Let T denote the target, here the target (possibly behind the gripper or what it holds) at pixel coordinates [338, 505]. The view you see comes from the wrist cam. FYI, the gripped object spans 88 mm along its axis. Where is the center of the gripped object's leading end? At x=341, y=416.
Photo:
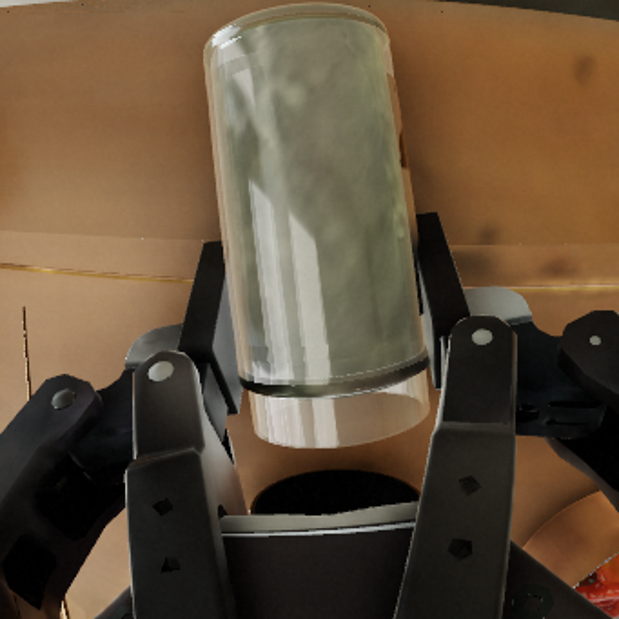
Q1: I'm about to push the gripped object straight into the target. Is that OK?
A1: No. Tilt the gripped object's tail end 6° right and 3° toward the camera, pivoting on its leading end. Move the gripped object 1.0 mm left and 6.7 mm away from the camera. Then guide it straight in.

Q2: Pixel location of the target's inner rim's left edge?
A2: x=254, y=504

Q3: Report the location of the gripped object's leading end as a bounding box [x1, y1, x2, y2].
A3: [254, 391, 429, 448]

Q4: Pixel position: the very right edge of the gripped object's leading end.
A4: x=428, y=404

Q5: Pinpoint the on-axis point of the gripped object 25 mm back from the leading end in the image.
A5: x=328, y=310

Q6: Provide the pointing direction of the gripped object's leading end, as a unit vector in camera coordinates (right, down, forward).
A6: [0.12, 0.99, -0.11]

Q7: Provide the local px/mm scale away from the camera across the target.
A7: 1.9

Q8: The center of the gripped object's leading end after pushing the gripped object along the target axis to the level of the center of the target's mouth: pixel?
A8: x=342, y=518

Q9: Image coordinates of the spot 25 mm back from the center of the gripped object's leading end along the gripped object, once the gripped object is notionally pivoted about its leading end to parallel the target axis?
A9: x=339, y=310
